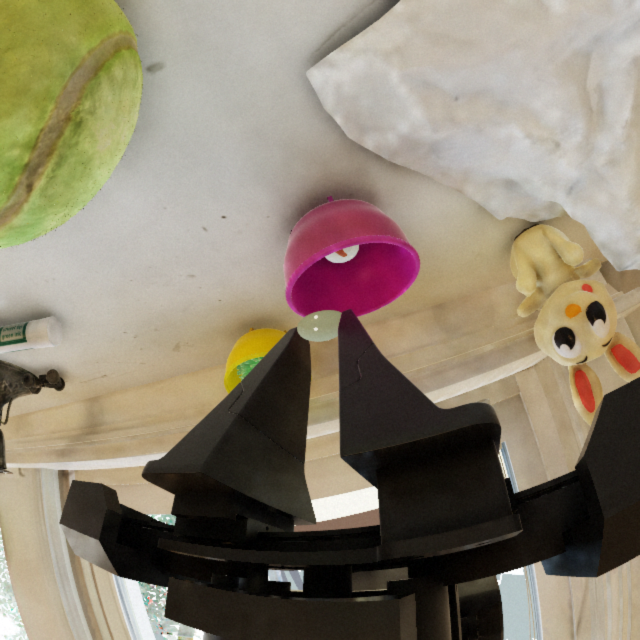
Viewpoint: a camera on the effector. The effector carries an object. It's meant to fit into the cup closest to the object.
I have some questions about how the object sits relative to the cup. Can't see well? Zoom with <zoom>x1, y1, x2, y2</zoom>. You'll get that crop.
<zoom>90, 110, 470, 490</zoom>
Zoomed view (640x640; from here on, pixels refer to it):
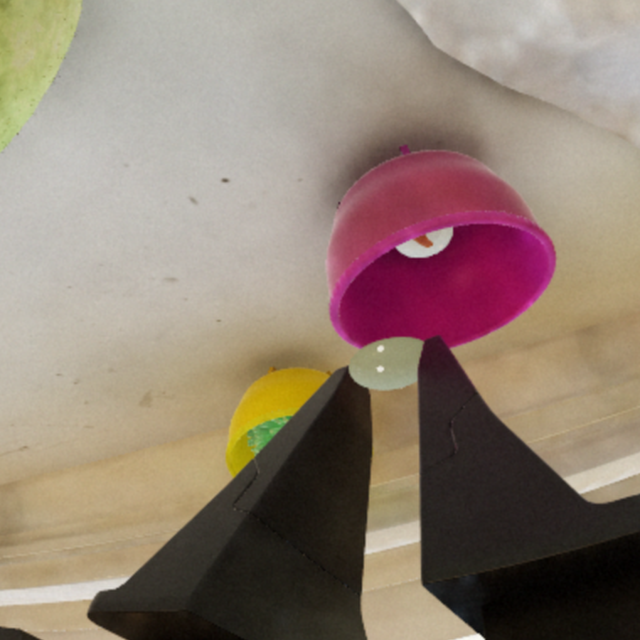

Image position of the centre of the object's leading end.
(389, 352)

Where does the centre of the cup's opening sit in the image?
(447, 298)

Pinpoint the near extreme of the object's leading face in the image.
(381, 335)

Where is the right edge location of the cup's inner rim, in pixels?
(549, 268)

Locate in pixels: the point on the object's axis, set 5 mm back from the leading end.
(393, 371)

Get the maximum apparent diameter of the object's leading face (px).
82 px

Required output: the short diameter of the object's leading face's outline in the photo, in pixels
34 px

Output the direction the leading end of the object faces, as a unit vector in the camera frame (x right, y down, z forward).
[-0.17, -0.89, 0.41]

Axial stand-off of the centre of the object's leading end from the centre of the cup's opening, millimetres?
11.1 mm

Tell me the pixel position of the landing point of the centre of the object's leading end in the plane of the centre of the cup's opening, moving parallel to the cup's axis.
(379, 313)

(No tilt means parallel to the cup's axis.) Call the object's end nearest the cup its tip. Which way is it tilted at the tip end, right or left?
right

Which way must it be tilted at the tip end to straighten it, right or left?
left

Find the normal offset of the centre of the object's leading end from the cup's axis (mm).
17.4 mm
